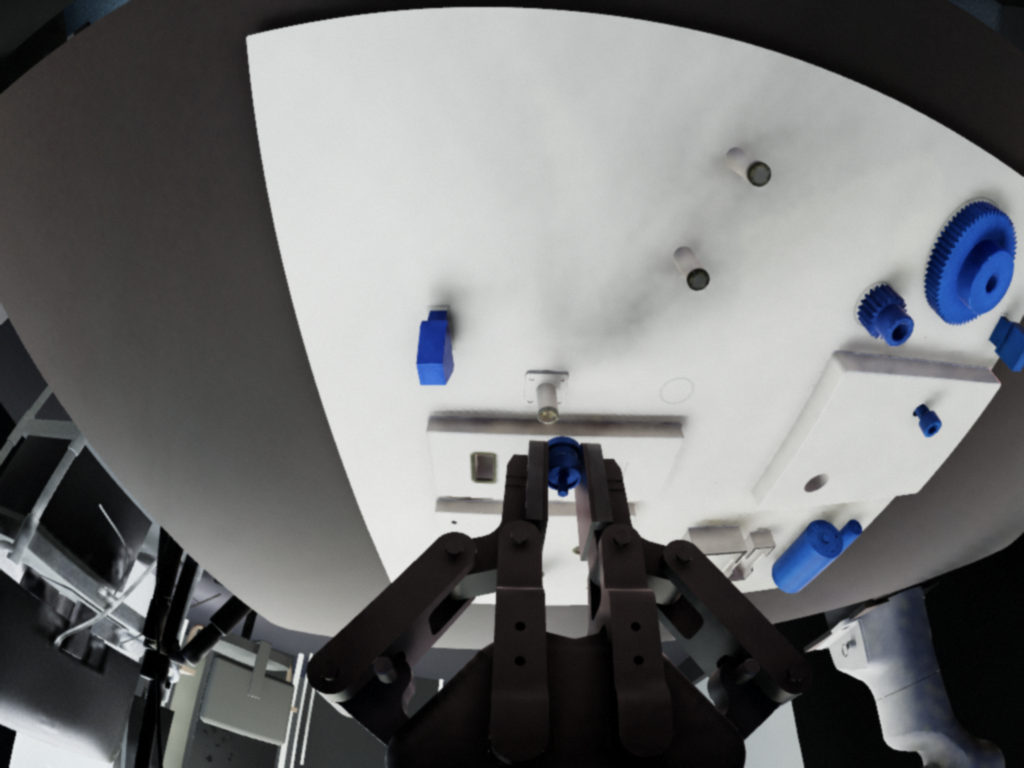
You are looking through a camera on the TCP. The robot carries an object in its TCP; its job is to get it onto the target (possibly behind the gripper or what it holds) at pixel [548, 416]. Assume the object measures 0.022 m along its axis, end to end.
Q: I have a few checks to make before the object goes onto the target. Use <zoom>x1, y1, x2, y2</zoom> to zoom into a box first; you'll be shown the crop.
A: <zoom>480, 380, 630, 530</zoom>
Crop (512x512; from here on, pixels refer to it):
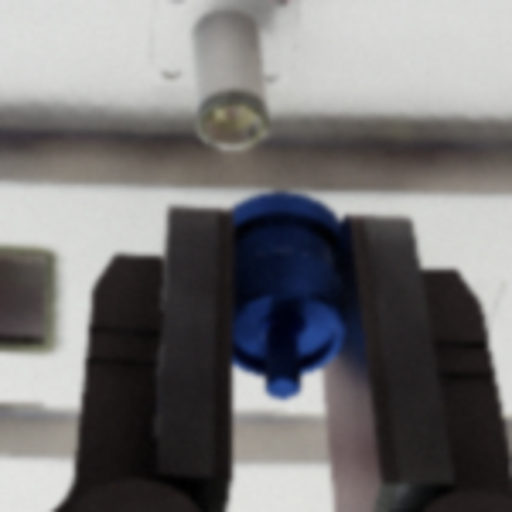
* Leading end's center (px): (279,235)
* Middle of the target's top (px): (233,126)
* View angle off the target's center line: 46°
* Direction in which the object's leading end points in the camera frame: [0.05, -0.59, 0.81]
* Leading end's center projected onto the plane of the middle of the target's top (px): (272,142)
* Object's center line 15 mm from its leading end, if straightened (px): (287,346)
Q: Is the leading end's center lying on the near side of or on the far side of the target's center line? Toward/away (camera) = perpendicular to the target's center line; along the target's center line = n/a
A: Far side
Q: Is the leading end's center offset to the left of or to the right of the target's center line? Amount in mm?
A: 4 mm right
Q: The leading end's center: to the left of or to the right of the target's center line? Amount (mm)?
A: 4 mm right
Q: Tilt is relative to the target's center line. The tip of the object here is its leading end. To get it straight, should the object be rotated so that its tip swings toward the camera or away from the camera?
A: Toward the camera
